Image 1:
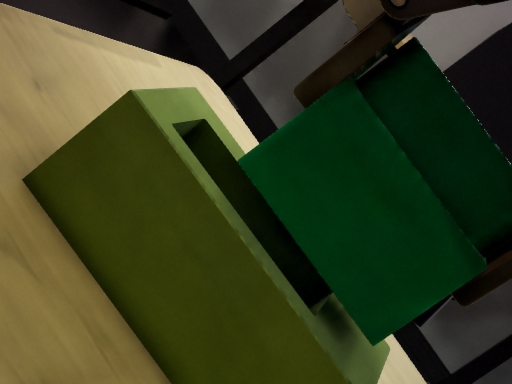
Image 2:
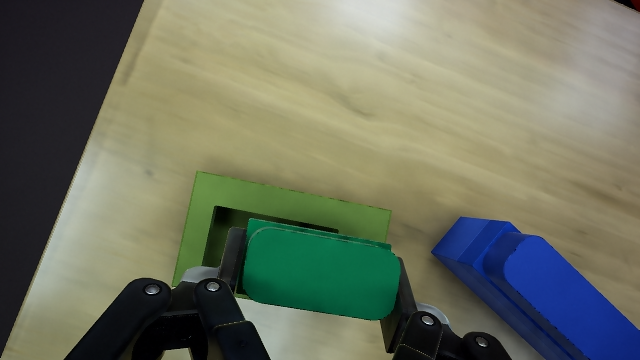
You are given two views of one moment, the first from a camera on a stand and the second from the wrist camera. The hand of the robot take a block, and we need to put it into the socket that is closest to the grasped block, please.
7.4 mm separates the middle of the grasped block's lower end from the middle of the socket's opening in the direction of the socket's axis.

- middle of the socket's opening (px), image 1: (256, 211)
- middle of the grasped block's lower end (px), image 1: (312, 245)
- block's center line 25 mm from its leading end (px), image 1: (382, 194)
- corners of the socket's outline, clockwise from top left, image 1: (171, 123), (205, 118), (333, 291), (314, 316)
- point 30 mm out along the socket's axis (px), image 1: (338, 149)
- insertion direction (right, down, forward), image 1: [-0.77, 0.59, 0.25]
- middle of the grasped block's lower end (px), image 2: (305, 259)
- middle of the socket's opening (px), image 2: (271, 249)
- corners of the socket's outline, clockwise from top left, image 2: (214, 204), (339, 229), (326, 293), (200, 271)
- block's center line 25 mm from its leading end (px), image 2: (311, 264)
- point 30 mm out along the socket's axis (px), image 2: (273, 257)
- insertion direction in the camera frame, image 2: [-0.14, 0.03, 0.99]
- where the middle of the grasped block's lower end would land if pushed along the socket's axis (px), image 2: (303, 257)
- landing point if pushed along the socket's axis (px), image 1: (292, 260)
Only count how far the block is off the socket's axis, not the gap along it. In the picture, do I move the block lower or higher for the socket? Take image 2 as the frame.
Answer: Move it higher in the picture.
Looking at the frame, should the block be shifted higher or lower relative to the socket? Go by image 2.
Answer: Higher
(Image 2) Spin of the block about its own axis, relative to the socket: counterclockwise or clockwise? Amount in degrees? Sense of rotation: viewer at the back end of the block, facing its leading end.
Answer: counterclockwise, 1°
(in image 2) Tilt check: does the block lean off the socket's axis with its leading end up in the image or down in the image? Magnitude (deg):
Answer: down, 2°
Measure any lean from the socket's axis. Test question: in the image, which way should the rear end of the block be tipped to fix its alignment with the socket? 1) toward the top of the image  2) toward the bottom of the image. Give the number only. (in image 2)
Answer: 2
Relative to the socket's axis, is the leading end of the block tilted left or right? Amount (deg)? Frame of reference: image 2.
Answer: left, 1°
